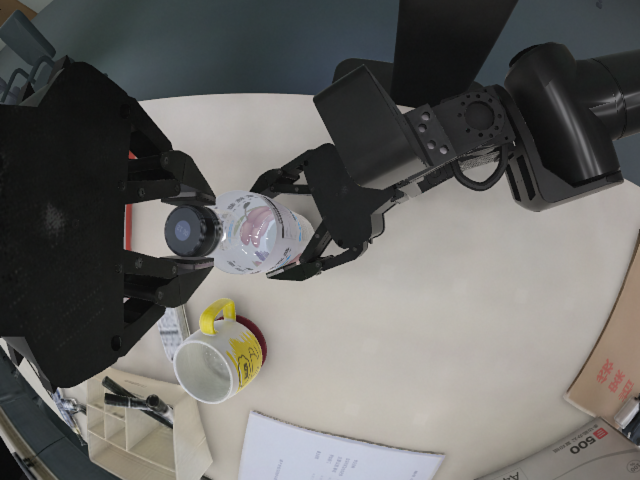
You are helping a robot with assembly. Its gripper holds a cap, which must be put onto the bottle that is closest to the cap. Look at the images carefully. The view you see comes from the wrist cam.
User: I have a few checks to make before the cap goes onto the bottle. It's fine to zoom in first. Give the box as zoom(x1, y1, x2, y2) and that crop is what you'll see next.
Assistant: zoom(150, 190, 250, 290)
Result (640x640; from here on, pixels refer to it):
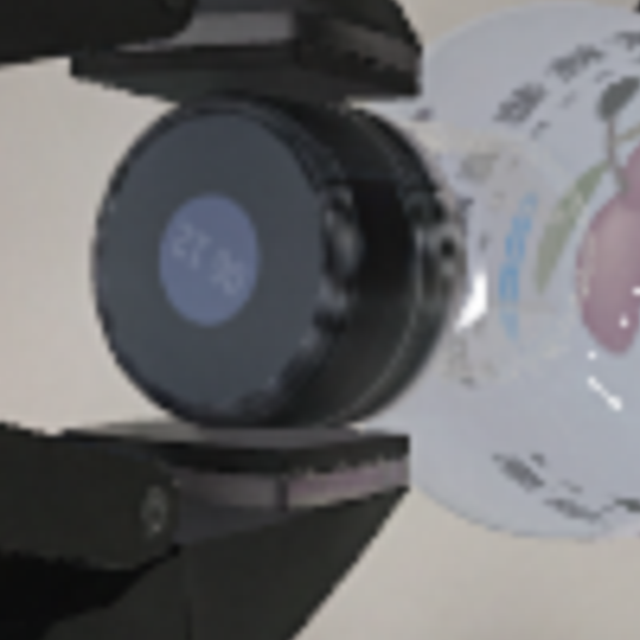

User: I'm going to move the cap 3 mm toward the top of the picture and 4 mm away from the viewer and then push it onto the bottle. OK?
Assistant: Not yet. That move goes the wrong way. Shift the cap 3 mm toward the top of the picture and 4 mm toward the viewer. Then slide it straight on.

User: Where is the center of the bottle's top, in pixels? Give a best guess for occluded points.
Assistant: (382, 242)

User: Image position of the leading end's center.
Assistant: (330, 266)

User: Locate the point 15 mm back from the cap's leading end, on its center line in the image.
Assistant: (242, 260)

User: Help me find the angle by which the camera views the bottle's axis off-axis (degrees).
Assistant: 32

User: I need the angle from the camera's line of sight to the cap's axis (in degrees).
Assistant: 33

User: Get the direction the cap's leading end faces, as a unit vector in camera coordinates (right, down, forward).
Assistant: [0.16, 0.01, 0.99]

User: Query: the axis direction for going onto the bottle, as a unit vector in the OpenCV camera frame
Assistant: [0.16, 0.03, 0.99]

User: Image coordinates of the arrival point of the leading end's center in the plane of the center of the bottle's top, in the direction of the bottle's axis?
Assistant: (342, 267)

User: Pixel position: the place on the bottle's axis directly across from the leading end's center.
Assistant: (370, 240)
